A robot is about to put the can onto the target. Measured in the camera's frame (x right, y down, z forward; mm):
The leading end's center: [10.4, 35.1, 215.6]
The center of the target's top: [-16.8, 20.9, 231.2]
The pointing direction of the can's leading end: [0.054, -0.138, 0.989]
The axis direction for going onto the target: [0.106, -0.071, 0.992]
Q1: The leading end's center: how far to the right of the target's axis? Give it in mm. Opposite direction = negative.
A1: 29

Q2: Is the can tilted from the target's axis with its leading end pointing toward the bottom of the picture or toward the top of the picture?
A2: up

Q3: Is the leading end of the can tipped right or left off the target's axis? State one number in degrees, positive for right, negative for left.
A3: -3.0

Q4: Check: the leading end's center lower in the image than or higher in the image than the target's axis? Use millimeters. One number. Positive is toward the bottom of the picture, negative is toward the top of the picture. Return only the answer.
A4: 13
